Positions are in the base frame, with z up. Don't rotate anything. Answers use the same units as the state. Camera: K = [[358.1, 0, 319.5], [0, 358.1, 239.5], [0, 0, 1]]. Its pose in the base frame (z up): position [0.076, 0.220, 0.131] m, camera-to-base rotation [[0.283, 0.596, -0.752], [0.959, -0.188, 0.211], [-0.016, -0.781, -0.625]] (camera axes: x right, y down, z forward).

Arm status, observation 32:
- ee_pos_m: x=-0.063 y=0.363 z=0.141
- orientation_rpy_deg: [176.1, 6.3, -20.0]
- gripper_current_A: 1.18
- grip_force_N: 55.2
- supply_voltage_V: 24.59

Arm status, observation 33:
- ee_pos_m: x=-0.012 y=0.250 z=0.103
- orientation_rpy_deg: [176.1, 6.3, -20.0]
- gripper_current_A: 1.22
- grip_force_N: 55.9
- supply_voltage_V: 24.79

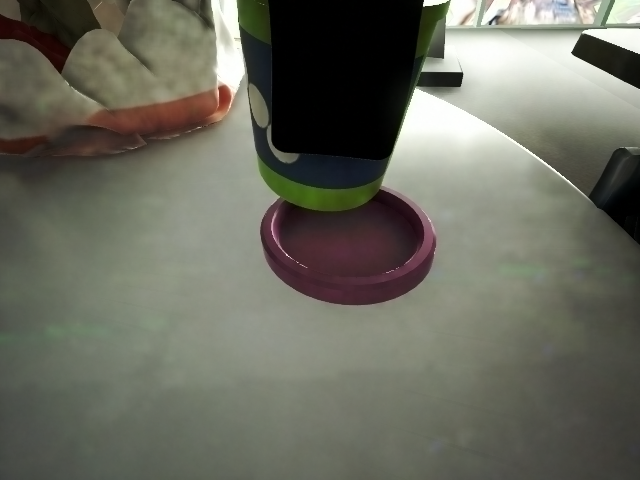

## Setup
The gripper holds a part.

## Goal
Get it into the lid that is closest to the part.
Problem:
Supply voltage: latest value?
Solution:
24.79 V
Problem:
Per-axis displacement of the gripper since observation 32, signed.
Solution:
x=0.051 y=-0.113 z=-0.038
